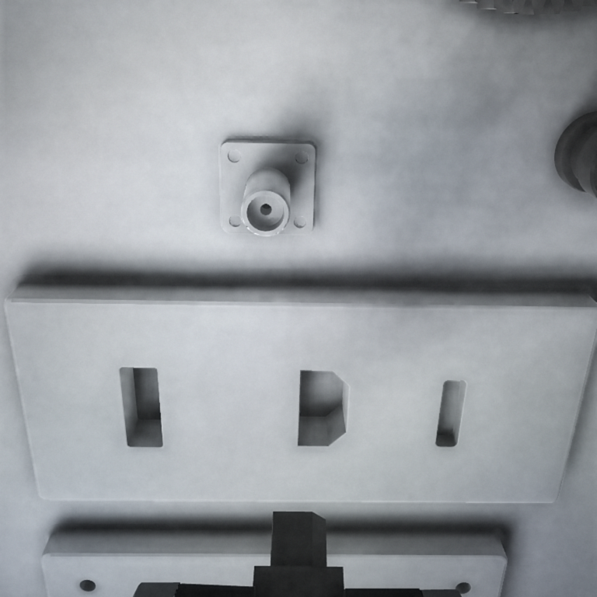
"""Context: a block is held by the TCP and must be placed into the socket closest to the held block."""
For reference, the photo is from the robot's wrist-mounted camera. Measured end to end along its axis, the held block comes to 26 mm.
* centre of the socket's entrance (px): (322, 410)
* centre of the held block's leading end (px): (299, 541)
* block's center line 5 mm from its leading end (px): (299, 571)
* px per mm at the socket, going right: 4.8
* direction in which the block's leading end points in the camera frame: [0.01, -0.61, 0.79]
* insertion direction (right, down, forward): [-0.02, -0.41, 0.91]
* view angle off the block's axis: 59°
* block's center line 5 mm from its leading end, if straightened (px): (300, 566)
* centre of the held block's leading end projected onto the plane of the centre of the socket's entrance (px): (296, 417)
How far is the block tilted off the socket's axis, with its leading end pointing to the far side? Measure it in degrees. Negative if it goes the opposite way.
-13
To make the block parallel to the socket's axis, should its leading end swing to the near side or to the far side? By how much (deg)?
far side, 13°
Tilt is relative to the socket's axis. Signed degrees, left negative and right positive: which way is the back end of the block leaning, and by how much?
-2°
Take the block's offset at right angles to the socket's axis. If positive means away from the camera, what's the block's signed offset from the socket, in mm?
+1.4 mm
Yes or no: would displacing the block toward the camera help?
Yes
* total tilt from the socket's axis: 14°
